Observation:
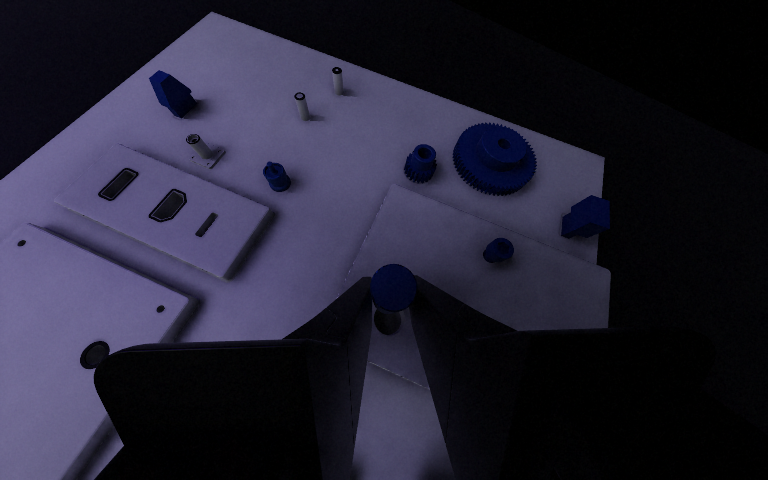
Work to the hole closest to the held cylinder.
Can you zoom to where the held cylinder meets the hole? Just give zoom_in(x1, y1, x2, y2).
zoom_in(330, 250, 440, 360)
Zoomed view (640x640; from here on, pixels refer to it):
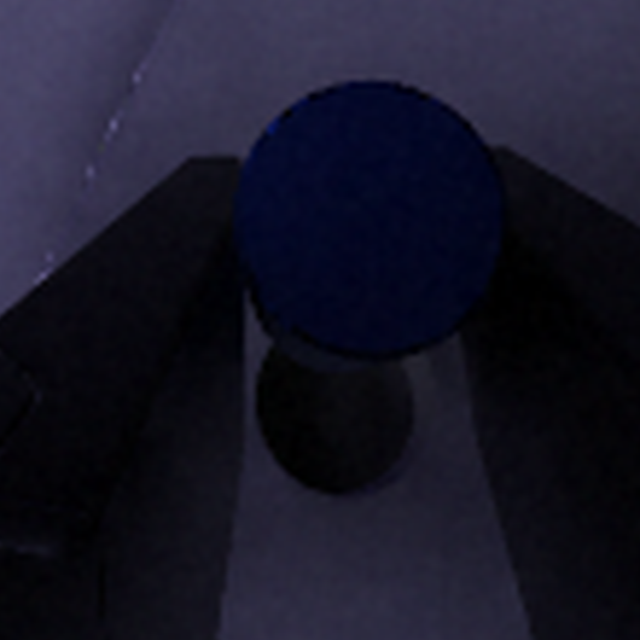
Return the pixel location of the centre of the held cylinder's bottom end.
(338, 280)
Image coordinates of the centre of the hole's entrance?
(346, 398)
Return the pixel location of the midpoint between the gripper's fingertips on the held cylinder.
(327, 218)
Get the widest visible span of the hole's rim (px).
189
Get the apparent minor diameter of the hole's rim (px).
178
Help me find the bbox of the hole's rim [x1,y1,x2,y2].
[257, 306, 436, 495]
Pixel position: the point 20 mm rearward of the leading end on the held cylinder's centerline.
(348, 261)
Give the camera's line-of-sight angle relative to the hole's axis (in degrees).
6
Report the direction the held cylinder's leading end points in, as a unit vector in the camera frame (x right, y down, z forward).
[-0.02, 0.31, 0.95]
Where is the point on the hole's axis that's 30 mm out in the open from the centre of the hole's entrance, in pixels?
(388, 379)
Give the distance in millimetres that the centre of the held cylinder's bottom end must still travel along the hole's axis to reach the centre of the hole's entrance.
Hard to tell from nearly end-on: probably 4 to 19 mm. A side view would help.
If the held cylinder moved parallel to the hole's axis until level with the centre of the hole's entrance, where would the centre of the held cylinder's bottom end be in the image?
(331, 289)
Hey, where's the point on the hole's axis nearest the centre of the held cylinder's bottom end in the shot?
(354, 395)
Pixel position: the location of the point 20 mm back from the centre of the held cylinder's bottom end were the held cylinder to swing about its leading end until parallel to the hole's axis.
(362, 248)
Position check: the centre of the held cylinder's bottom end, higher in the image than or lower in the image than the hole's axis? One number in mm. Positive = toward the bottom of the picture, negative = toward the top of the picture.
-9.9
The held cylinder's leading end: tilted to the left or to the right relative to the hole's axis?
right
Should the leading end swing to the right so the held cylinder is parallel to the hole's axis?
no
